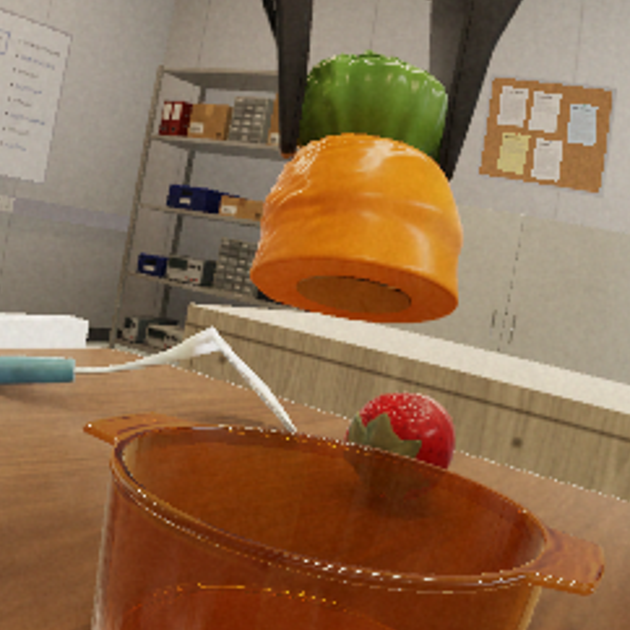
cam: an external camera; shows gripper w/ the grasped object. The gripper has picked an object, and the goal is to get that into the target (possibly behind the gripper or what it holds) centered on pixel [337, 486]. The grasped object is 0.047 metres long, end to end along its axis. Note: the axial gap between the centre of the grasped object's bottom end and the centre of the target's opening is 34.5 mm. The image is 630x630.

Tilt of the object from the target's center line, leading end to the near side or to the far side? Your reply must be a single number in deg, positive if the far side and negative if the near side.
-18
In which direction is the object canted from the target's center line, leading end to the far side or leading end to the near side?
near side
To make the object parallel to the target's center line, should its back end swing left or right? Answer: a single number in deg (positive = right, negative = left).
+3
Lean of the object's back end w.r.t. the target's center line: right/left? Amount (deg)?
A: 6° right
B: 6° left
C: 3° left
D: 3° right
C
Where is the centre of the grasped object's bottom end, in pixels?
(352, 297)
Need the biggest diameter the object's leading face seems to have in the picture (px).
210 px
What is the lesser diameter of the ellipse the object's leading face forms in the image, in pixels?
58 px
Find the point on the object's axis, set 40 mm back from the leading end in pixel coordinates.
(377, 101)
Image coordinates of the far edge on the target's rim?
(344, 442)
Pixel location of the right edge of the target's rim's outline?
(541, 528)
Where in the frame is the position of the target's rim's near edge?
(324, 559)
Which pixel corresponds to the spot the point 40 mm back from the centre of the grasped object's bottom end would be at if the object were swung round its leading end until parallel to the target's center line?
(390, 79)
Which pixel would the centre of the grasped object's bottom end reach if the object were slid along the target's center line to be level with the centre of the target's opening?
(313, 481)
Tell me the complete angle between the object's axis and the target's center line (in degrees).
18°
